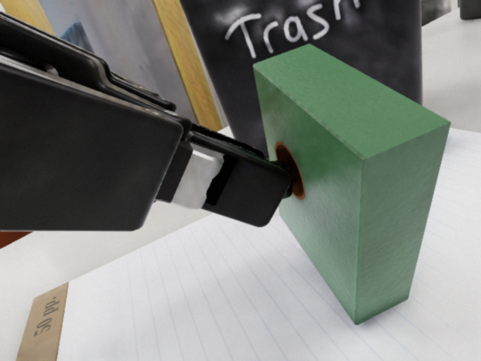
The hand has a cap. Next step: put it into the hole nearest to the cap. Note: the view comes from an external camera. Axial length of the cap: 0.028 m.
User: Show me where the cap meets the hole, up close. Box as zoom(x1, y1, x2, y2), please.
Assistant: zoom(240, 110, 340, 210)
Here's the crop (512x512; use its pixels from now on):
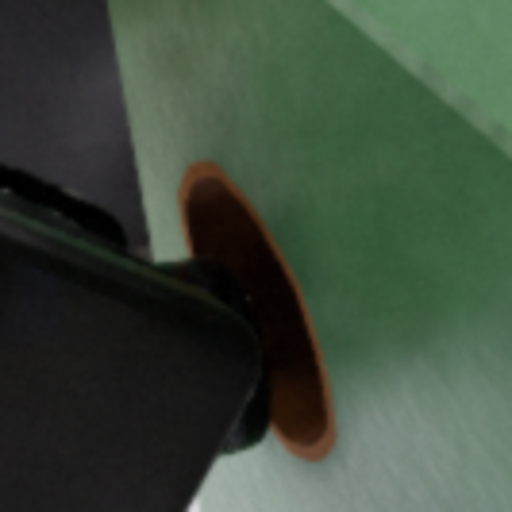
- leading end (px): (232, 350)
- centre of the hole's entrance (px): (253, 313)
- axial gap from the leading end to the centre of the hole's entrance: 2.1 mm
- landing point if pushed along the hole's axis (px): (257, 340)

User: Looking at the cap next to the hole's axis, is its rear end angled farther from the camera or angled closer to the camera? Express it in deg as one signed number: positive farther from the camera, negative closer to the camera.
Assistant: -5

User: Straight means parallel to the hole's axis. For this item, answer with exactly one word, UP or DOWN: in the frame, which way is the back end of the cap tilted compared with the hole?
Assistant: UP

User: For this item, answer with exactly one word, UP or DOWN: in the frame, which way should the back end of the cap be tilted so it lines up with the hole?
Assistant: DOWN

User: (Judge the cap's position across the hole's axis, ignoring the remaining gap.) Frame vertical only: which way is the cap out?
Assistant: Toward the bottom

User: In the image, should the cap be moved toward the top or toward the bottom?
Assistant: Top

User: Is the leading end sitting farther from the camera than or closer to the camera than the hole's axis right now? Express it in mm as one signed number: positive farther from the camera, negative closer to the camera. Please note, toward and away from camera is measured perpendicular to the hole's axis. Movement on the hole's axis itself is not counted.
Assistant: +1.8
